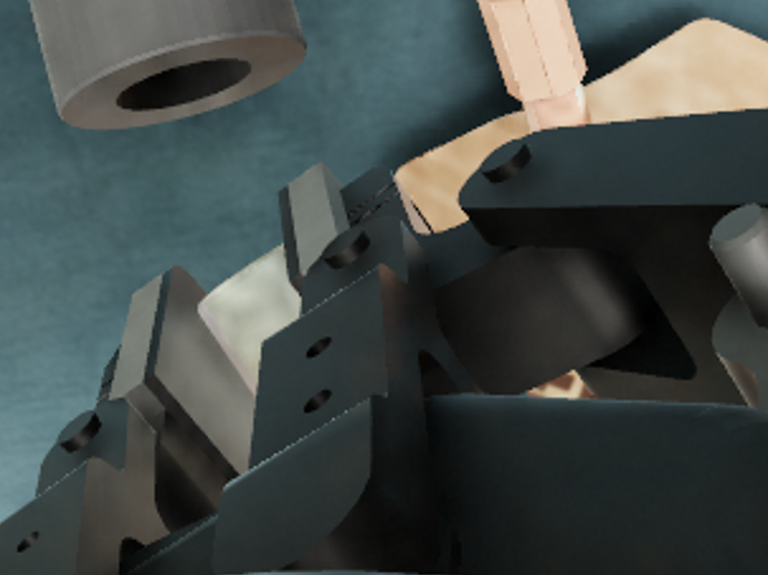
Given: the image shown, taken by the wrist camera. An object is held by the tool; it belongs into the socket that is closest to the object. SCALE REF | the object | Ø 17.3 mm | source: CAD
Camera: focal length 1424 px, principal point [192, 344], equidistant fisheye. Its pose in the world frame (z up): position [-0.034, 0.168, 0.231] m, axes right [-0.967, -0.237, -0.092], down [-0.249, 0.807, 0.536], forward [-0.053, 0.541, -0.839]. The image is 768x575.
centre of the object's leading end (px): [251, 268]
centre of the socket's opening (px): [184, 85]
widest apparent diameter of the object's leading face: 136 px
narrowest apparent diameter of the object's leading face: 9 px
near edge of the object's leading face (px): [251, 262]
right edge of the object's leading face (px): [308, 230]
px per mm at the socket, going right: 7.7
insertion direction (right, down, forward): [-0.26, -0.96, 0.09]
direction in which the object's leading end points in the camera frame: [-0.55, -0.83, 0.05]
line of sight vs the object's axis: 86.1°
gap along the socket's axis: 25.6 mm
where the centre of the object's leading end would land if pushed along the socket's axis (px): [199, 81]
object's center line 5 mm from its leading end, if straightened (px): [261, 306]

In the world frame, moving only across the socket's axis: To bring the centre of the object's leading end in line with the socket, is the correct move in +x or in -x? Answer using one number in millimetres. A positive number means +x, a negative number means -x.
1.8

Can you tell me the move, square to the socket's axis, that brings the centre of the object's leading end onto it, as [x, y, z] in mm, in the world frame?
[1.8, 0.9, 0.5]

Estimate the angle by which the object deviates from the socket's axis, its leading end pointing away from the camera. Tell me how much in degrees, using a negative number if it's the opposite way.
-3.6

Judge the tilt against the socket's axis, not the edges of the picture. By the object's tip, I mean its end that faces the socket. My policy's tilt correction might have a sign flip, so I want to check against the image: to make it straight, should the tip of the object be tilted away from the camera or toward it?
The tip should be tilted away from the camera.

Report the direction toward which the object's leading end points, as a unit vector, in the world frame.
[0.74, -0.52, -0.43]
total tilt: 18.8°
